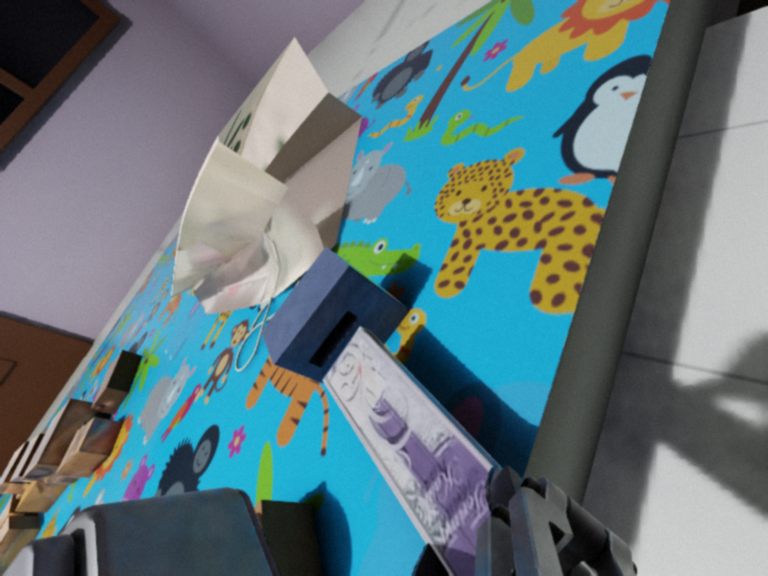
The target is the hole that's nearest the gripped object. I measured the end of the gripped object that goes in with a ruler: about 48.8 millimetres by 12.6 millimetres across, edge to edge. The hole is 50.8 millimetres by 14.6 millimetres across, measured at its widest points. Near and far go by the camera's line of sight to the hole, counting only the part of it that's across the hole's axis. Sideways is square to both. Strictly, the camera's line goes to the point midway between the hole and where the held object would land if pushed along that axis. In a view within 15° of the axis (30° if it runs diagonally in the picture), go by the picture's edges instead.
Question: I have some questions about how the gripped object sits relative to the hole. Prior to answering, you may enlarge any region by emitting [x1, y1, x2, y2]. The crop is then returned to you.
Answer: [200, 236, 540, 576]
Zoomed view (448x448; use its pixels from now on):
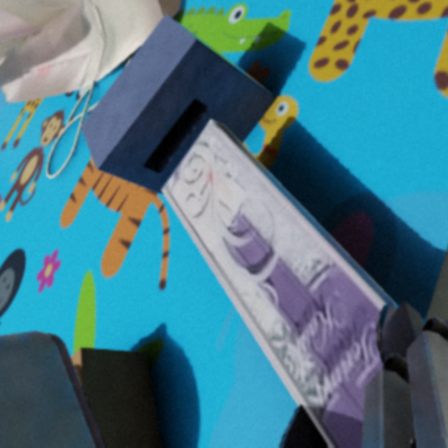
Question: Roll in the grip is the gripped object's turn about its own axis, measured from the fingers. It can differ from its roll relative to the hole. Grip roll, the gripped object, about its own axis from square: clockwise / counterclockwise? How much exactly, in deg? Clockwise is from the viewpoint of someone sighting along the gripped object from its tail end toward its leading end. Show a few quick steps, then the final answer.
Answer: Across its leading end, its midline runs from (167, 191) to (217, 121)
Square in the fingers, that would run from (166, 191) to (218, 121)
So it's rolled about 1° counterclockwise
Answer: counterclockwise, 1°
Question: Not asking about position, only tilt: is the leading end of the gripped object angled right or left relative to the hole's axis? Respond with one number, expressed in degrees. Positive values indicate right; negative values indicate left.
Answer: -2
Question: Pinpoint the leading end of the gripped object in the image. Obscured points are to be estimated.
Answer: (192, 156)
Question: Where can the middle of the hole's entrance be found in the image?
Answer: (177, 136)
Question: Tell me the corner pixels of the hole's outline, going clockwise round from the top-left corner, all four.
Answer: (194, 98), (211, 108), (160, 173), (142, 166)
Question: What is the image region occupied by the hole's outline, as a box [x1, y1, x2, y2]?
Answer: [142, 98, 211, 173]
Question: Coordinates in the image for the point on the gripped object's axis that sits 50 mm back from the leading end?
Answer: (240, 218)
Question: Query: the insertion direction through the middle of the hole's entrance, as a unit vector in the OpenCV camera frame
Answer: [-0.48, -0.39, 0.79]
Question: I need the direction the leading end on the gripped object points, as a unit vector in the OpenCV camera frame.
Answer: [-0.55, -0.44, 0.71]
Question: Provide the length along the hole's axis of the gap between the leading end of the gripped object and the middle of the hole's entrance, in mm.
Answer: 22.6 mm
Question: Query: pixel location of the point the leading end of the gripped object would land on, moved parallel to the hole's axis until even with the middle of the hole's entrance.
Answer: (177, 135)
